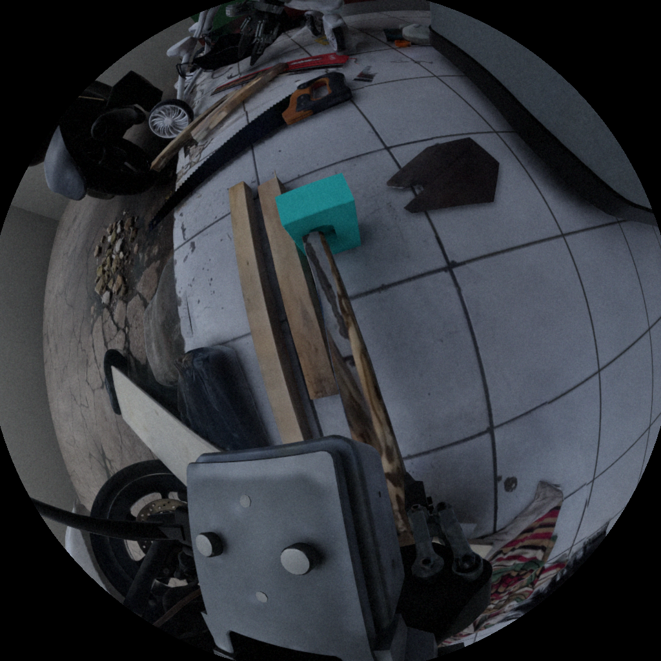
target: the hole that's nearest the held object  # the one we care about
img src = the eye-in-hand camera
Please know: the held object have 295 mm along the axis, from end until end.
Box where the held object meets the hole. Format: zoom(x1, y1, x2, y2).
zoom(220, 170, 420, 370)
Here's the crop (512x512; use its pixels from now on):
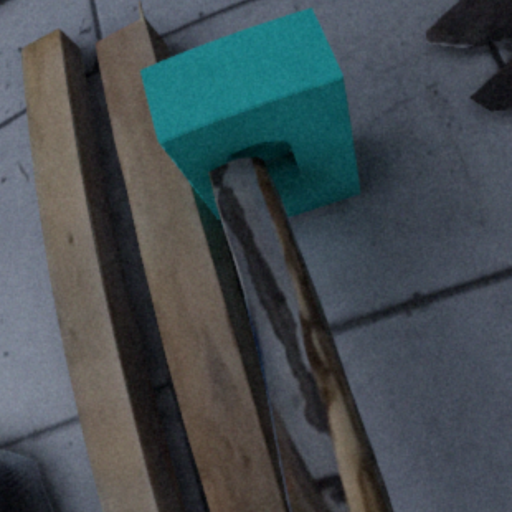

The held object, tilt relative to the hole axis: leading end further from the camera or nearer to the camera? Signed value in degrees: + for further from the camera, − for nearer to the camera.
11

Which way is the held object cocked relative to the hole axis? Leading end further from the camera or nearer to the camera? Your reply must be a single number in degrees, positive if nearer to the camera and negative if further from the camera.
-11

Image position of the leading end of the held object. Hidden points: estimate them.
(245,185)

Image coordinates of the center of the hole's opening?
(265,167)

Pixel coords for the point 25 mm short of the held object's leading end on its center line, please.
(261,236)

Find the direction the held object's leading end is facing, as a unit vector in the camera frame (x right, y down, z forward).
[-0.27, -0.91, 0.31]

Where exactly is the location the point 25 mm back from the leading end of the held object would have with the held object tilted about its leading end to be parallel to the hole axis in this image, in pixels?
(262,242)

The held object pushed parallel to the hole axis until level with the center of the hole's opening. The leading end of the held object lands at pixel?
(241,175)

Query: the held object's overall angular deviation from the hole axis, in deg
11°
